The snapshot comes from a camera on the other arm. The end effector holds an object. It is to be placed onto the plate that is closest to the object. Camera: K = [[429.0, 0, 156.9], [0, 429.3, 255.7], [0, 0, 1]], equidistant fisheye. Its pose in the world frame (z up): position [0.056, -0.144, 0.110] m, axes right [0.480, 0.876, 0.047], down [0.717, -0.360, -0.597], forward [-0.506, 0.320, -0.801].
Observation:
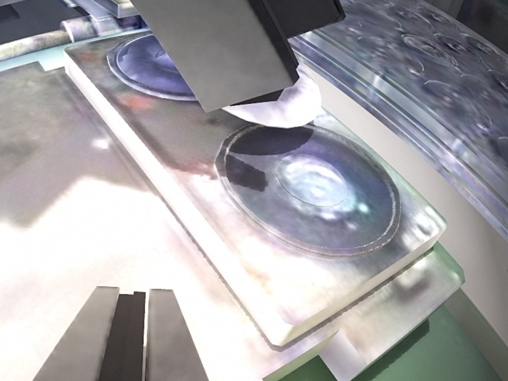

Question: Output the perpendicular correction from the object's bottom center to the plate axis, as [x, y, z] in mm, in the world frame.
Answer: [0.8, -3.7, 0.0]
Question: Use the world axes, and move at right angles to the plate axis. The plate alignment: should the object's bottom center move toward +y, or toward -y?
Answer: -y
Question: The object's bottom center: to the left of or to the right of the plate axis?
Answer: Right
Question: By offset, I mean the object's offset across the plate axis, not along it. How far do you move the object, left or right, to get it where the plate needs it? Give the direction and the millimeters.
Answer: 2.1 mm left
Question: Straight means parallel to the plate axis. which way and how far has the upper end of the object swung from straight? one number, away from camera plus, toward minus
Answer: -7°
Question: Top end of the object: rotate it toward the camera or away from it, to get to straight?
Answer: Away
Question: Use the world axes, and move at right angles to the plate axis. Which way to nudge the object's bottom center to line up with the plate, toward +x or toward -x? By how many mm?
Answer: +x, 0.8 mm
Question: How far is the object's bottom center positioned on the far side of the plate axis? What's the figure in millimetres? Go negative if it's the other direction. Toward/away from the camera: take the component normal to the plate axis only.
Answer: +3.1
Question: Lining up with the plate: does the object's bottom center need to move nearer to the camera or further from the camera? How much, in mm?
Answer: Nearer, 3.1 mm
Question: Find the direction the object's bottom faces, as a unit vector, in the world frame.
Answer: [-0.23, -0.09, -0.97]
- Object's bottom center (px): [250, 69]
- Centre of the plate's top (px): [235, 109]
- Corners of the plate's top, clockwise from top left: [61, 46], [205, 20], [452, 222], [290, 328]
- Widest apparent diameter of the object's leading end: 161 px
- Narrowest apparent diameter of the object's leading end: 84 px
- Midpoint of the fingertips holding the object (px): [285, 53]
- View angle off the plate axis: 58°
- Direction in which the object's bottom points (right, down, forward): [-0.23, 0.44, 0.87]
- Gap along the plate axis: 12.7 mm
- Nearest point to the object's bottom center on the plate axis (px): [242, 72]
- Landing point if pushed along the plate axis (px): [243, 106]
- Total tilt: 14°
